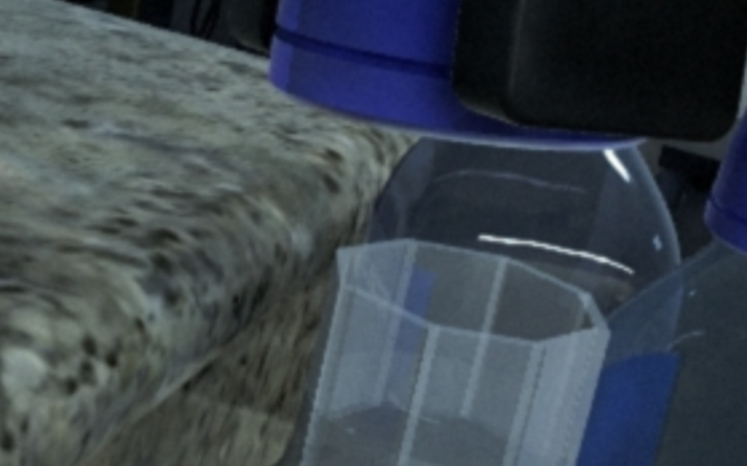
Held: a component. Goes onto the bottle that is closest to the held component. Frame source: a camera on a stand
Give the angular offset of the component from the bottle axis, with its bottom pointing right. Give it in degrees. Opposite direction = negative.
+6
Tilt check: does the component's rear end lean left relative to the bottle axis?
yes
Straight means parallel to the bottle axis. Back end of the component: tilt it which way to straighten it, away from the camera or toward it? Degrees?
Toward the camera, 3°
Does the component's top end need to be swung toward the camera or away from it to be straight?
The top end needs to be swung toward the camera.
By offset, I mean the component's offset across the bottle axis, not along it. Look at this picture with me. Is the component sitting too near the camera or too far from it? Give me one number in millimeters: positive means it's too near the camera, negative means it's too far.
+10.0 mm
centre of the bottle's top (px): [471, 289]
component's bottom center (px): [466, 112]
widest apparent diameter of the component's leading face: 397 px
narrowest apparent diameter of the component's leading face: 58 px
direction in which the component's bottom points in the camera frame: [-0.15, 0.97, 0.19]
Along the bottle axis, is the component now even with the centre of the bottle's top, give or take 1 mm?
no
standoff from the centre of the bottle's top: 17.7 mm
